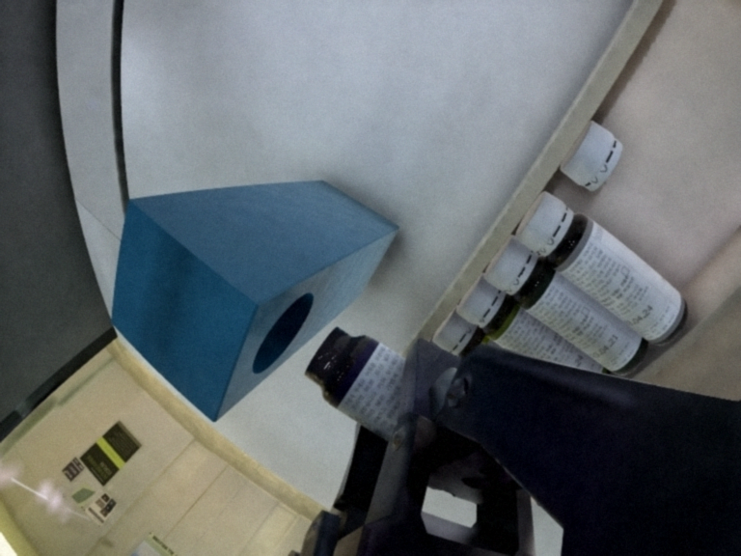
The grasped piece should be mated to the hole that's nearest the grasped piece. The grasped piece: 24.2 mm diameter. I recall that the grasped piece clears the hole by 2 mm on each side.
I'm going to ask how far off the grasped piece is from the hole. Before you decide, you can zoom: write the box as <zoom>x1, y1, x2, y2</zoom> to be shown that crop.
<zoom>160, 280, 400, 520</zoom>
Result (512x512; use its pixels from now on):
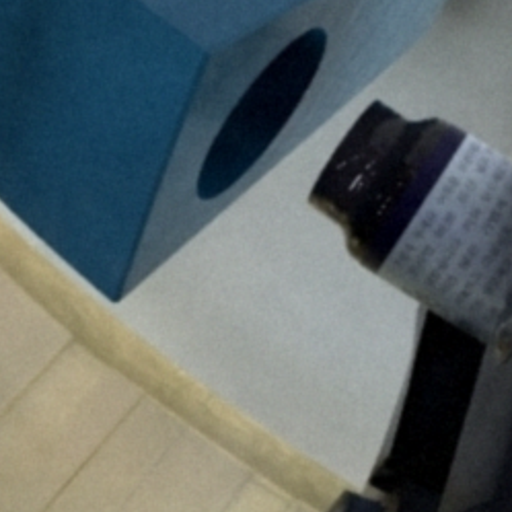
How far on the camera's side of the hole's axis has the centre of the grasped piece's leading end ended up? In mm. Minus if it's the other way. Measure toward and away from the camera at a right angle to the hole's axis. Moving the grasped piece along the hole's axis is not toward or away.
-10
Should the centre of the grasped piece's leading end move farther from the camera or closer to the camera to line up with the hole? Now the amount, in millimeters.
closer, 10 mm
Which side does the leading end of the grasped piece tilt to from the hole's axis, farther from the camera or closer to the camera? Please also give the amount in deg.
closer, 1 degree
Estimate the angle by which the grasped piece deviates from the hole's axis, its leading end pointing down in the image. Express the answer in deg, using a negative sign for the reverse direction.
+1
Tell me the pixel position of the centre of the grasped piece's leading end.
[343, 152]
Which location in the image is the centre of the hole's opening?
[264, 115]
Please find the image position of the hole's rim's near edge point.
[239, 99]
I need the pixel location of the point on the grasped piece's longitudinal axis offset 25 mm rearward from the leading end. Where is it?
[490, 247]
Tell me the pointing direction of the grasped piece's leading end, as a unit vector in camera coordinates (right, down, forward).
[-0.84, -0.53, 0.11]
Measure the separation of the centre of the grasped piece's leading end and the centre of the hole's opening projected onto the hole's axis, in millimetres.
10 mm
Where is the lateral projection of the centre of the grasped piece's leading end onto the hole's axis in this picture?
[325, 159]
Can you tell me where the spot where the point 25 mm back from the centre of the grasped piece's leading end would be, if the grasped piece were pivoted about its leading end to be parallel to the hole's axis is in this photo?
[488, 251]
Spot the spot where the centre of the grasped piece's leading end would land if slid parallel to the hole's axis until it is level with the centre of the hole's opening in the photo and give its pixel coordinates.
[286, 112]
